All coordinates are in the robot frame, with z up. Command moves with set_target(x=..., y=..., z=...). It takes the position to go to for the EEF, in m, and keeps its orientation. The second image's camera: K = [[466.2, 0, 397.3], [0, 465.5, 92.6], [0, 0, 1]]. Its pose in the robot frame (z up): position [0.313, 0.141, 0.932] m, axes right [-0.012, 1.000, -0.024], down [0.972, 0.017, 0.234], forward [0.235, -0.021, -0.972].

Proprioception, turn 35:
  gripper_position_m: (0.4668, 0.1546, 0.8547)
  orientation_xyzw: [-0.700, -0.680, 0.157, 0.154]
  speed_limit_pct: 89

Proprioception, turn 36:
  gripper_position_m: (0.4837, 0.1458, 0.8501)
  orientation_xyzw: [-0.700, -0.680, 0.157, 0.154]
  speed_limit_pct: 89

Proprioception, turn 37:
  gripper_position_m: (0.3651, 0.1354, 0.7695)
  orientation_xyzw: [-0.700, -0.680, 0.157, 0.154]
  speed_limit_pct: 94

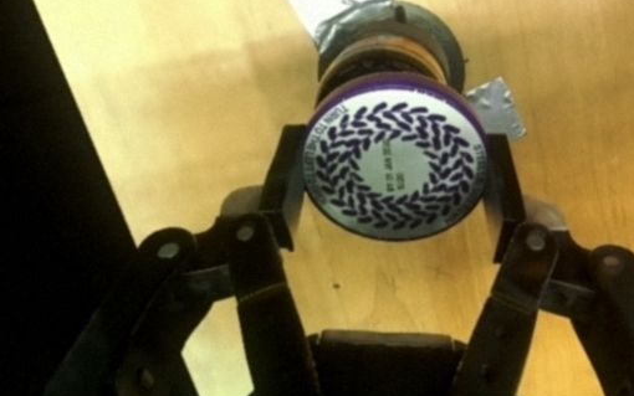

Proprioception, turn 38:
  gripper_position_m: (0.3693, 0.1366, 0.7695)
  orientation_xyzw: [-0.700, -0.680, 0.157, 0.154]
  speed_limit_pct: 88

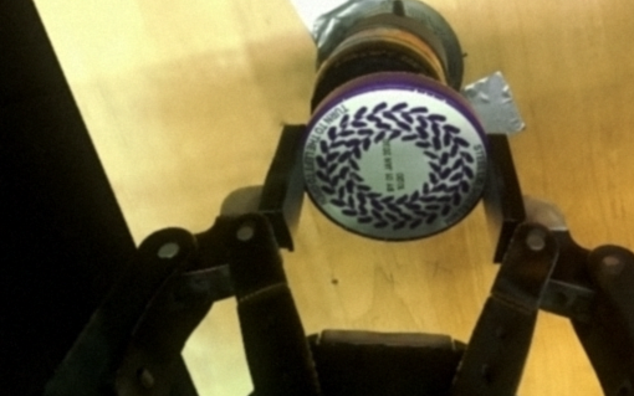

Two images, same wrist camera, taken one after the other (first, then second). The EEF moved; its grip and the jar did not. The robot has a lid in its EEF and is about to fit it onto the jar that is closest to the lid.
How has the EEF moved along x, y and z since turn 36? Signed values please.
(-0.1144, -0.0092, -0.0806)
